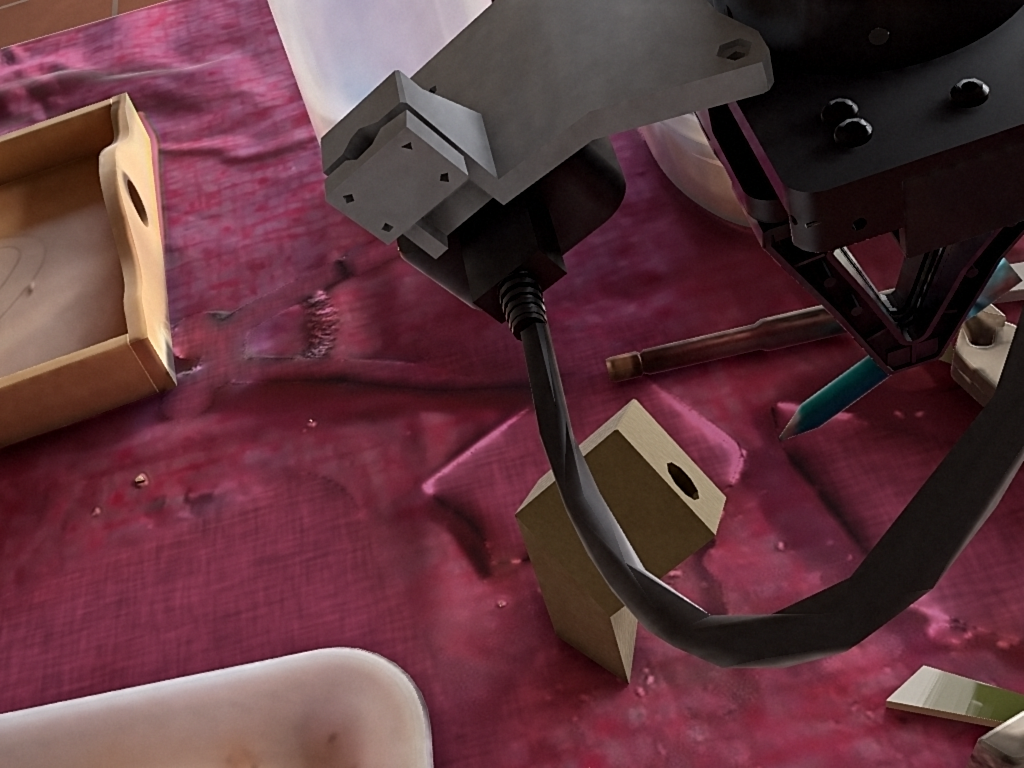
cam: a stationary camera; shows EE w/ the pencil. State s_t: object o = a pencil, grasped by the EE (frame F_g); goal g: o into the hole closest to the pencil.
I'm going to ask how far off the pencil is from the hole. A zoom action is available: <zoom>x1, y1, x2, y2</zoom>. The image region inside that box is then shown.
<zoom>570, 310, 870, 610</zoom>
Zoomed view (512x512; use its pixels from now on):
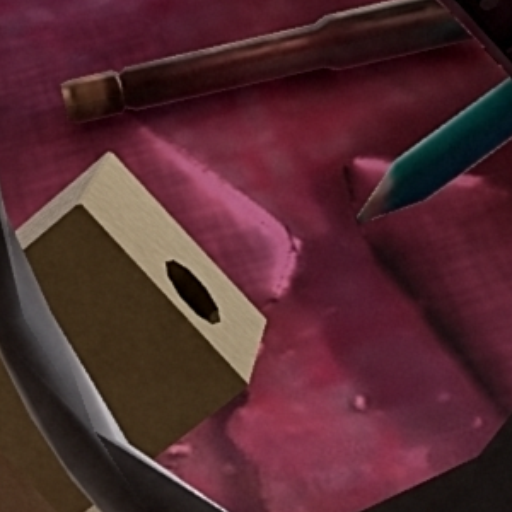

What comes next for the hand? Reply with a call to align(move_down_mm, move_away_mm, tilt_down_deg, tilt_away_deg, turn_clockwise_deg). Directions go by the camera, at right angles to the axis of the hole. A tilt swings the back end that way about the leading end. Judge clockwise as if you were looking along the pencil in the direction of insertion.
align(-7.0, 3.5, -2, -2, 0)

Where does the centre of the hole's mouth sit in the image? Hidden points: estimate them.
x=192, y=291

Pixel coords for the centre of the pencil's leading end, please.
x=358, y=219

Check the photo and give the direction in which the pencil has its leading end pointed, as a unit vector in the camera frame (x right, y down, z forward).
[-0.72, 0.59, 0.35]

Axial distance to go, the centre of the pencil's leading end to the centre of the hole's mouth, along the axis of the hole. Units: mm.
28.2 mm

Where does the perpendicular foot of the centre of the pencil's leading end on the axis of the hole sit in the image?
x=333, y=179

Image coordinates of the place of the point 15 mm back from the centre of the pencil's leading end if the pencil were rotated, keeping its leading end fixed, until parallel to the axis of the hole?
x=439, y=156

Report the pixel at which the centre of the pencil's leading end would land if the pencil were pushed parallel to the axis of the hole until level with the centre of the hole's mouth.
x=216, y=332
